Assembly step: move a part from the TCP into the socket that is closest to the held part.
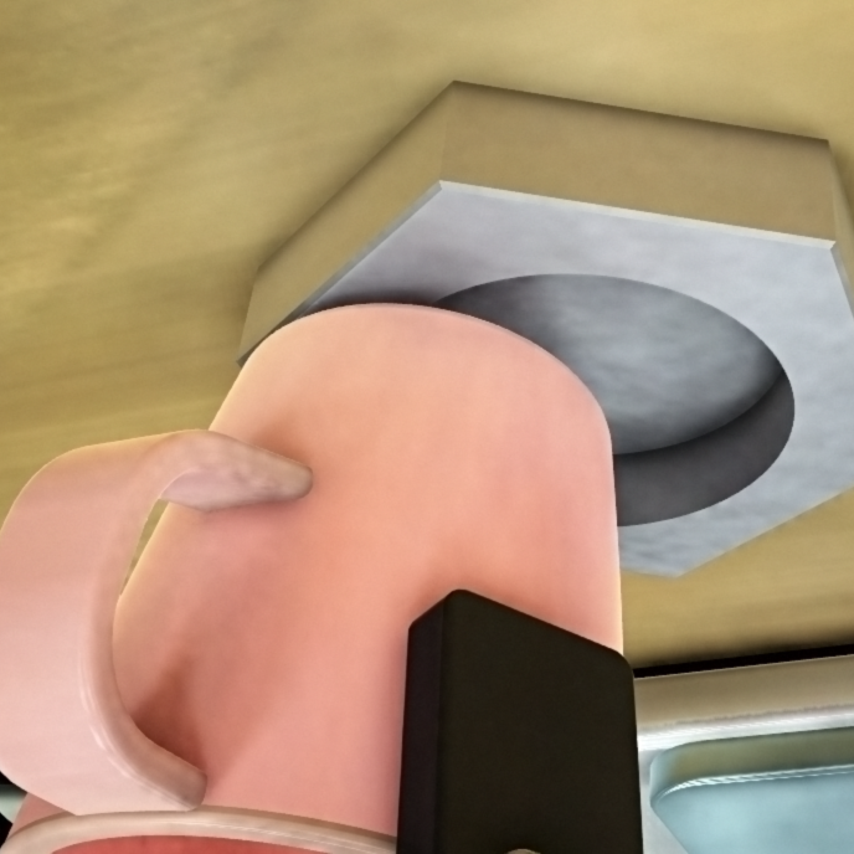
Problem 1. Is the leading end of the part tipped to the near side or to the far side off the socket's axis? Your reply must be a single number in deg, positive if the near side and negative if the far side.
0
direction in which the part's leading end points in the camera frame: [0.14, -0.78, 0.61]
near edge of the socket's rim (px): (600, 275)
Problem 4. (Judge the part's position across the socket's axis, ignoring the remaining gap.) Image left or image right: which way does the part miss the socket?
Image left
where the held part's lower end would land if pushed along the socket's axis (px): (429, 394)
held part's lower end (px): (426, 419)
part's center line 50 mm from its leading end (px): (342, 795)
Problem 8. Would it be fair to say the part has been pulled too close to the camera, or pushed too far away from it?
pulled
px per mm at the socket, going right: 7.8
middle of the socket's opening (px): (577, 414)
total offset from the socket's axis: 19.2 mm
